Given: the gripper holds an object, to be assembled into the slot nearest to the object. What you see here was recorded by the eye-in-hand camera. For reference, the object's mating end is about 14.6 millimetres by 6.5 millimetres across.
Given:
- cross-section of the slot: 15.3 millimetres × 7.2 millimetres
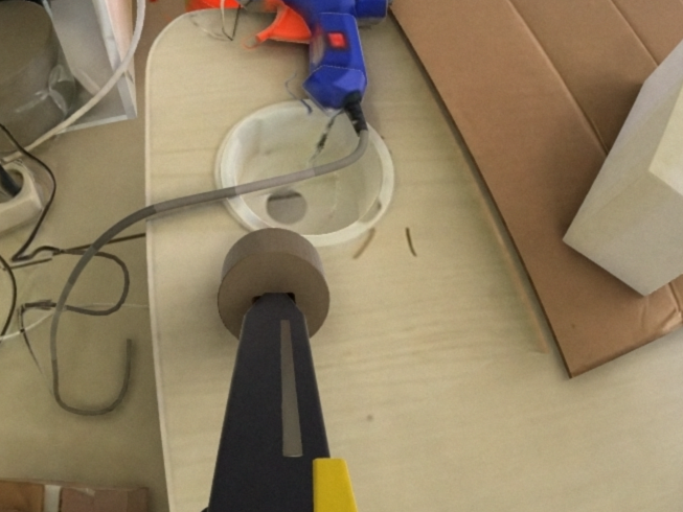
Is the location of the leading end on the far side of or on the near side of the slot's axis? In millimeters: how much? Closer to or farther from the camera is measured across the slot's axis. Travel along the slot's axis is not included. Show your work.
Leading end at (274, 295), slot at (273, 303)
Gap along the axis ≈ 1.4 mm
Pushed straight in, it lands at (274, 294)
Its miss has a component of 9.2 px to the near side
Scale that way ≈ 2.56 px/mm
Offset = 9.2 / 2.56 = 3.6 mm
Answer: 3.6 mm to the near side
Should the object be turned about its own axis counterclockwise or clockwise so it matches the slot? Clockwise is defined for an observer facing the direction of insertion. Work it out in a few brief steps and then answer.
Across its leading end, its midline runs from (262, 295) to (287, 295)
Matched to the slot, that would run from (262, 297) to (287, 294)
So it's rolled about 7° clockwise
Answer: counterclockwise
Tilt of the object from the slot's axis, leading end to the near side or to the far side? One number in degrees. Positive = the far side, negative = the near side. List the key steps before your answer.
If it were straight, the object would be seen about 26° from end-on
It's seen about 21° from end-on
Its back end leans 26 - 21 = 5° to the near side, so its leading end points to the far side
Answer: 5
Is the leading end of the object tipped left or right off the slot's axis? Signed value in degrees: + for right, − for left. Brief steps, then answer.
Leading end at (274, 295)
50 mm back along its center line: (274, 362)
If it were straight, that would be at (278, 377)
The difference has a component of 3.6 px left
At about 3.75 px/mm, that's 3.6 / 3.75 = 1.0 mm
Its back end leans asin(1.0 / 50) = 1° that way, so its leading end points right
Answer: 1
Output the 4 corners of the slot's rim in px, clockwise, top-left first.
(250, 296), (294, 291), (296, 309), (253, 314)
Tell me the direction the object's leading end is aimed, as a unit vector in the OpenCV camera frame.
[-0.08, -0.37, 0.92]
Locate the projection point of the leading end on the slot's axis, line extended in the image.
(273, 305)
